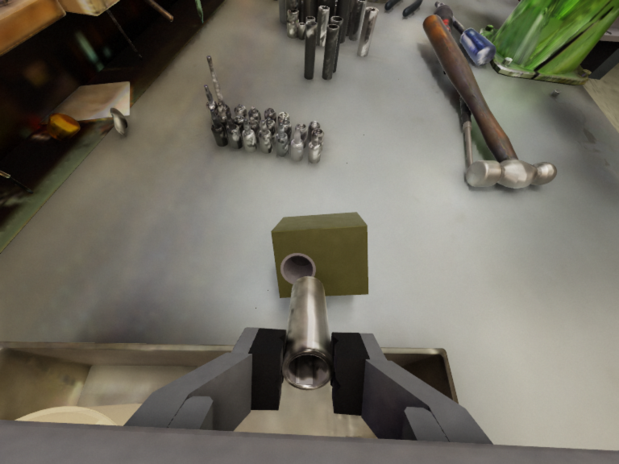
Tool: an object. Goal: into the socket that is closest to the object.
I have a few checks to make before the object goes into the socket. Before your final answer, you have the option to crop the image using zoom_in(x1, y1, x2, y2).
zoom_in(220, 230, 410, 420)
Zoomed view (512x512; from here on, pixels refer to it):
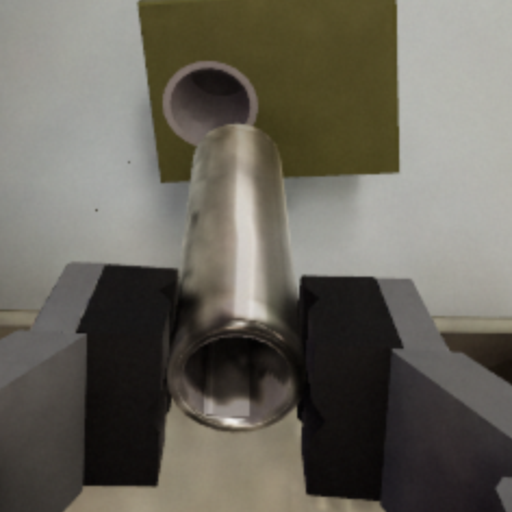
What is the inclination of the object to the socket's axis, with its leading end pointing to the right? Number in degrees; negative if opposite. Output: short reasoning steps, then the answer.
Leading end at [236, 160]
30 mm back along its center line: [236, 266]
If it were straight, that would be at [223, 261]
The difference has a component of 13.8 px to the right
At about 6.6 px/mm, that's 13.8 / 6.6 = 2.1 mm
Its rear end leans asin(2.1 / 30) = 4° that way, so its leading end points to the left
=> -4
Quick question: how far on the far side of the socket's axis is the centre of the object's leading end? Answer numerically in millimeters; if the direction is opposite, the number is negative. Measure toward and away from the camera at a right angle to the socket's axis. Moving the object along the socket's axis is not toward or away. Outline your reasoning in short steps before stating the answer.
Leading end at [236, 160], socket at [210, 105]
Gap along the axis ≈ 25.7 mm
Pushed straight in, it lands at [244, 105]
Its miss has a component of 6.4 px nearer to the camera
Scale that way ≈ 3.84 px/mm
Offset = 6.4 / 3.84 = 1.7 mm
=> -1.7
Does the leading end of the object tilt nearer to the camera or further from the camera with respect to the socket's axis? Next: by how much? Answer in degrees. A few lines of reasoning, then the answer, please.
If it were straight, the object would be seen about 30° from end-on
It's seen about 31° from end-on
Its rear end leans 31 - 30 = 1° further from the camera, so its leading end points nearer to the camera
=> 1° nearer
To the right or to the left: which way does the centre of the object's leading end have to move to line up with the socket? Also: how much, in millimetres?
8.1 mm left
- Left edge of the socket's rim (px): [170, 97]
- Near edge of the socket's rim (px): [217, 68]
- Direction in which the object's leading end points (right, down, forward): [0.00, -0.29, 0.96]
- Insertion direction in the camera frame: [0.06, -0.26, 0.96]
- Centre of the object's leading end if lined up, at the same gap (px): [195, 160]
